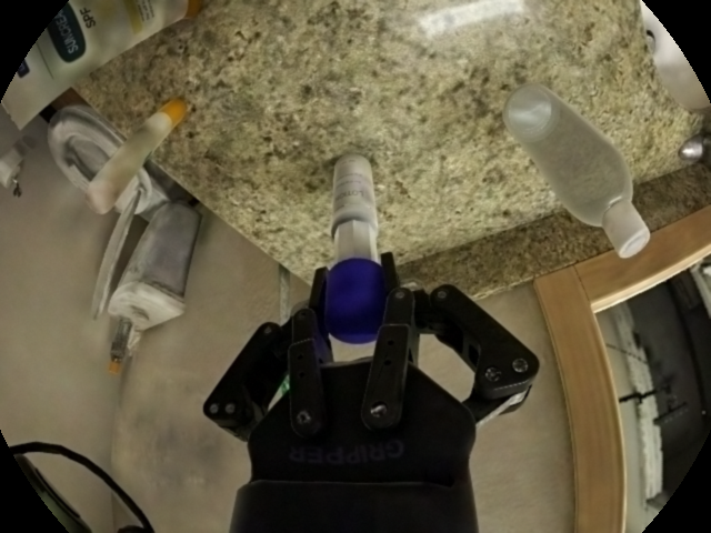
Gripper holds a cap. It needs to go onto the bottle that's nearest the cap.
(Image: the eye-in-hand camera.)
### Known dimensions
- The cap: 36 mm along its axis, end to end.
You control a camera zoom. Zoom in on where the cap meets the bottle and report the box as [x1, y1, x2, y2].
[240, 180, 450, 390]
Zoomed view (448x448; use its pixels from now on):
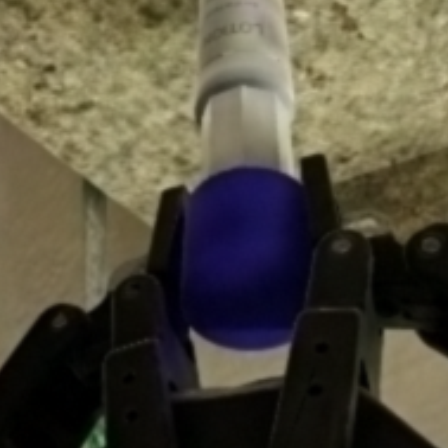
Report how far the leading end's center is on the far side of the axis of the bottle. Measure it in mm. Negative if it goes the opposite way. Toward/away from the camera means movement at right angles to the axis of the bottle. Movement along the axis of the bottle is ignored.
-15
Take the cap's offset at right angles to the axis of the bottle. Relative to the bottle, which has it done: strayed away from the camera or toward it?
toward
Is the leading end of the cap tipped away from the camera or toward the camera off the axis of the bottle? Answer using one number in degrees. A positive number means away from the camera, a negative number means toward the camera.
13
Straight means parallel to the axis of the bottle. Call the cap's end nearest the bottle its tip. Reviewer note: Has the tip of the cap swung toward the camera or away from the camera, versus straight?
The tip has swung 13° away from the camera.
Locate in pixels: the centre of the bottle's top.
(246, 192)
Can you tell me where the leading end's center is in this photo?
(249, 215)
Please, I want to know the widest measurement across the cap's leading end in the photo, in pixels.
128 px
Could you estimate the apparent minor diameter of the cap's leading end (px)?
90 px
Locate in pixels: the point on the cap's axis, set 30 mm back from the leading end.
(252, 303)
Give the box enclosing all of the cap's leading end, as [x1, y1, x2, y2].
[185, 166, 313, 257]
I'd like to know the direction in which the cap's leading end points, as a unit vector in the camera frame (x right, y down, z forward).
[-0.02, -0.68, 0.73]
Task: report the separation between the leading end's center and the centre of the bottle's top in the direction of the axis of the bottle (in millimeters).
17 mm
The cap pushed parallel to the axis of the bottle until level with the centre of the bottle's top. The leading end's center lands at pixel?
(247, 165)
